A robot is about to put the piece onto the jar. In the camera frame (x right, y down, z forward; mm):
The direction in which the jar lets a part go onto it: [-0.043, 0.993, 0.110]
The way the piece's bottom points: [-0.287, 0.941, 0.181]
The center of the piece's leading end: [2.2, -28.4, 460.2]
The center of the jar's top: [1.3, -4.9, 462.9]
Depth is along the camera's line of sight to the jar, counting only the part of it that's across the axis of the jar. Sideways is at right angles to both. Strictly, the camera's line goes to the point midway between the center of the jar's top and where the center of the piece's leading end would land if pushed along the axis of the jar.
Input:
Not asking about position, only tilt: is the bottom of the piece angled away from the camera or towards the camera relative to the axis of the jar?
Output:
Away

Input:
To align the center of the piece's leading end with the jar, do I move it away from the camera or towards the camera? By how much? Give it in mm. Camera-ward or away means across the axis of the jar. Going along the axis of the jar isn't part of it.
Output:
0.1 mm away

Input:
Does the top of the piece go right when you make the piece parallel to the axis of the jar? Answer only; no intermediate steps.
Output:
No
